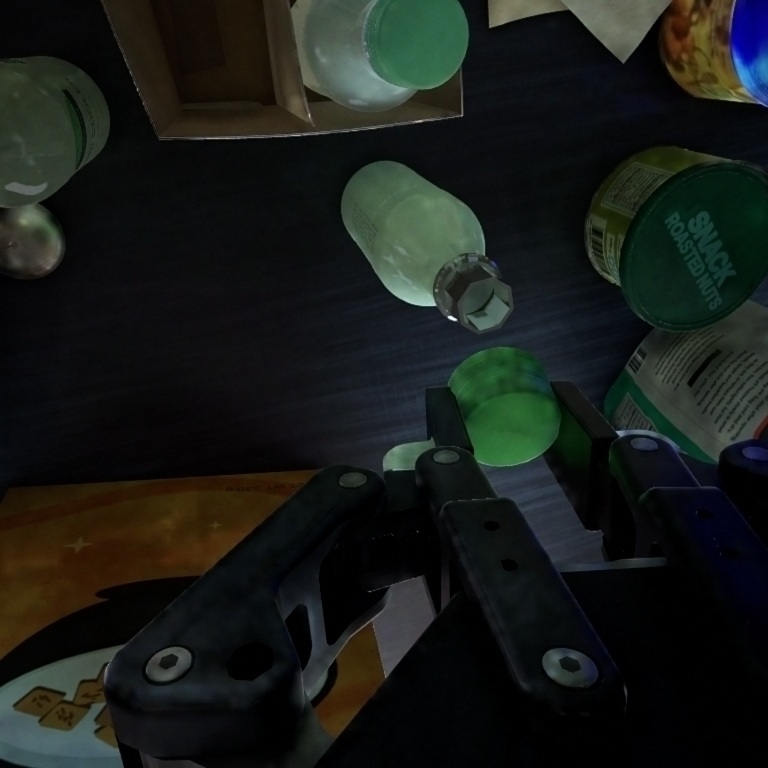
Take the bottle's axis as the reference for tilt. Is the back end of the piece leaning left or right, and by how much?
Left, 9°

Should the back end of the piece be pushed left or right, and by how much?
Right, 9°

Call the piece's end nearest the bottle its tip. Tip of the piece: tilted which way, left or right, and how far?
9° to the right

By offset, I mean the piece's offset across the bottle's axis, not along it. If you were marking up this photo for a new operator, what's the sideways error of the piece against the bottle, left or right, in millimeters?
Left, 18.0 mm

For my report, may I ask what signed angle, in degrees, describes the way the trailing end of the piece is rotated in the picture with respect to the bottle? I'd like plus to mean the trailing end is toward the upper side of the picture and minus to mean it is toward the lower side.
-11°

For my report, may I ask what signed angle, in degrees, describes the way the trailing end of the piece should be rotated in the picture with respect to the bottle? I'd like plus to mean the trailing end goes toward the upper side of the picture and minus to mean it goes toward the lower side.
+11°
